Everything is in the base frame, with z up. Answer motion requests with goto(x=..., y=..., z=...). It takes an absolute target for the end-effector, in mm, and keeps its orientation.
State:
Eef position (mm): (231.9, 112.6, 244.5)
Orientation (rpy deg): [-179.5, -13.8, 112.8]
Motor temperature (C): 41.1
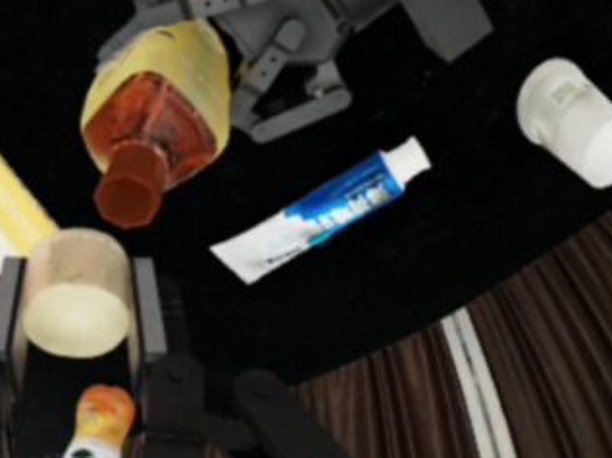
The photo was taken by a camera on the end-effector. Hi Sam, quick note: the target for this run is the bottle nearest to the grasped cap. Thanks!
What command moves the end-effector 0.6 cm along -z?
goto(x=231.9, y=112.6, z=238.5)
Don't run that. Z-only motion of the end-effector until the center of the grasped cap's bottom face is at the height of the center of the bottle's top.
goto(x=231.9, y=112.6, z=207.4)
